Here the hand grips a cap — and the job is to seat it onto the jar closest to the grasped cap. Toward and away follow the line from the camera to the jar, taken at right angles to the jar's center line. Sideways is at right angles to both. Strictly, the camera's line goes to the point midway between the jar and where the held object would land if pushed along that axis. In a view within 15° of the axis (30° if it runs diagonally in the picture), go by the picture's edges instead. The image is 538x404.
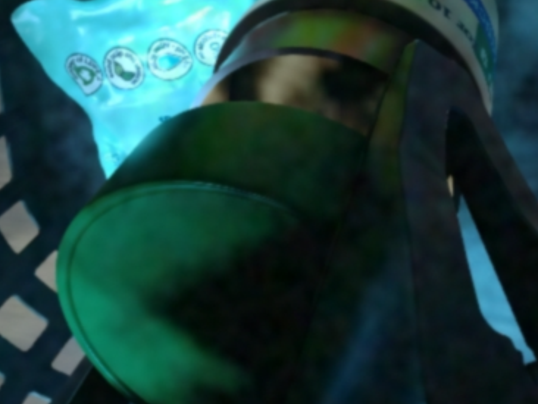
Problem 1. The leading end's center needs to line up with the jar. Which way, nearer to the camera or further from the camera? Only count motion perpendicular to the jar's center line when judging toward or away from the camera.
nearer
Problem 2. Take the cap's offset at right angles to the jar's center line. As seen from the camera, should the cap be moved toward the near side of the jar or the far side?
near
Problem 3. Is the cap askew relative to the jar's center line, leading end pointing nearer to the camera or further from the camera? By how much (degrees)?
1° nearer
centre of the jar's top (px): (316, 175)
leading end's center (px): (283, 254)
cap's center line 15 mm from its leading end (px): (253, 318)
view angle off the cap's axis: 49°
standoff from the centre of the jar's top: 17.5 mm
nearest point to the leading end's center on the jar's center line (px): (289, 233)
